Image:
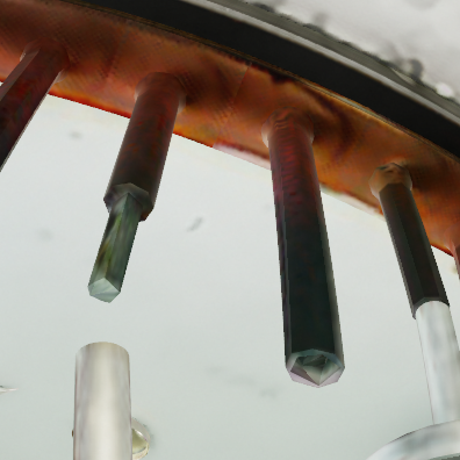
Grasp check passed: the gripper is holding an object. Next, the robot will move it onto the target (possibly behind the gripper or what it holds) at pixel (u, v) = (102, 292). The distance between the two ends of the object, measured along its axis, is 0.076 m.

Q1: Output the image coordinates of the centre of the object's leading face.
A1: [102, 358]

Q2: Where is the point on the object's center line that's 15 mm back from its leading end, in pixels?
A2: [102, 414]

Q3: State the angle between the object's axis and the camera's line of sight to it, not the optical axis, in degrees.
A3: 54

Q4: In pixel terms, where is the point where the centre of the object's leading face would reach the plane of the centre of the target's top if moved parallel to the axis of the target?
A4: [125, 278]

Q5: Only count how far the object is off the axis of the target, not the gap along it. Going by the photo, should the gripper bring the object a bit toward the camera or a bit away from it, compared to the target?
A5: A bit away from the camera, 7 mm.

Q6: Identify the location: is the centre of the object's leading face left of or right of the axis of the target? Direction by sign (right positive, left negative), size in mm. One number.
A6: +5

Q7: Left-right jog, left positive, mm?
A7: 5 mm

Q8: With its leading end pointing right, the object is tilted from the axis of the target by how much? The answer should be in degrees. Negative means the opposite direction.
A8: -13

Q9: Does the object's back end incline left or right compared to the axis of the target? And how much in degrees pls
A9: 13° right
